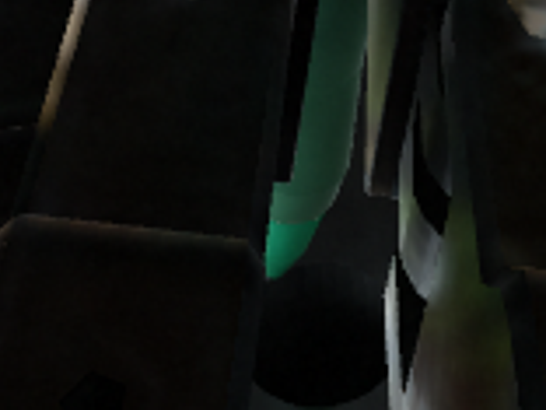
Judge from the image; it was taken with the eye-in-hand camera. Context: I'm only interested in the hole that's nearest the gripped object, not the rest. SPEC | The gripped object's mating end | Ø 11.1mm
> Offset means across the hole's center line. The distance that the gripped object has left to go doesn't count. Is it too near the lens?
No

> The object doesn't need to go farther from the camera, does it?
No, it doesn't.

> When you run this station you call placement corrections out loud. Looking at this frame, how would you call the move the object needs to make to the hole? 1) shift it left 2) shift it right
2

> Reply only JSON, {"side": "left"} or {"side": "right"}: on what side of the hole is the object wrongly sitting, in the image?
{"side": "left"}

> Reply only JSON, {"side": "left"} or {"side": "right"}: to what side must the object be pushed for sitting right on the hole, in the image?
{"side": "right"}

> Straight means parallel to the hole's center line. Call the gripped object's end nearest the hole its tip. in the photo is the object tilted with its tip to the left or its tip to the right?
left

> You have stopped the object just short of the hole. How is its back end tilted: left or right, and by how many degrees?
Right, 9°

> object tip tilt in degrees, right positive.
-9
